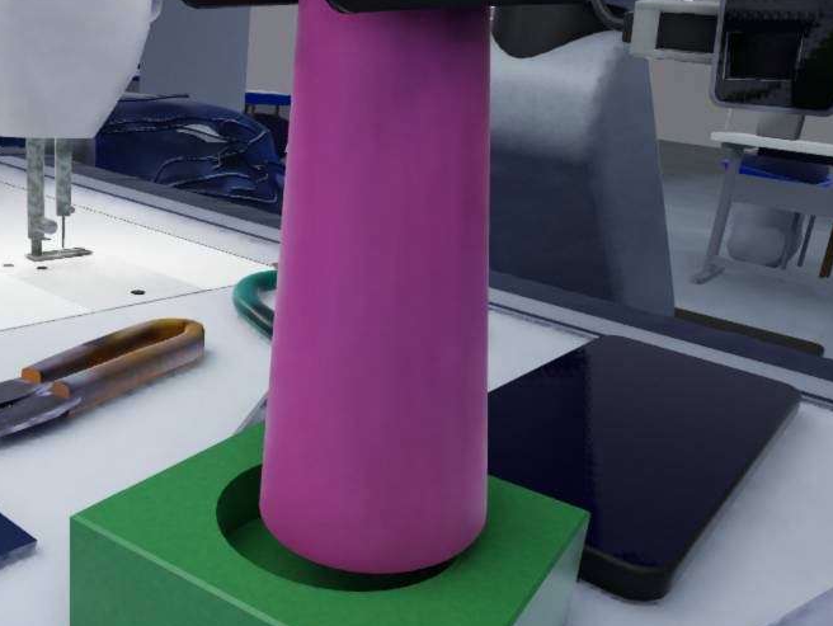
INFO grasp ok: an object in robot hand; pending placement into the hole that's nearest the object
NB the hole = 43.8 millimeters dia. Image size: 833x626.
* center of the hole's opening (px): [342, 512]
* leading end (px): [372, 498]
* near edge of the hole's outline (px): [330, 589]
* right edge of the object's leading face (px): [486, 506]
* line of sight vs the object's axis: 56 degrees
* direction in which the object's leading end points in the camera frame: [-0.03, 0.93, 0.36]
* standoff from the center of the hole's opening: 3 mm
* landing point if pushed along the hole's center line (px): [371, 513]
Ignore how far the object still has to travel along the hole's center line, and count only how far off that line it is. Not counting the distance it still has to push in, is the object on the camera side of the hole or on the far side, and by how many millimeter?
On the far side, 1 mm.
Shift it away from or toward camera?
Toward
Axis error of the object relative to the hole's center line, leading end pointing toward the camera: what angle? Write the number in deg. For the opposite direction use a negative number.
-4
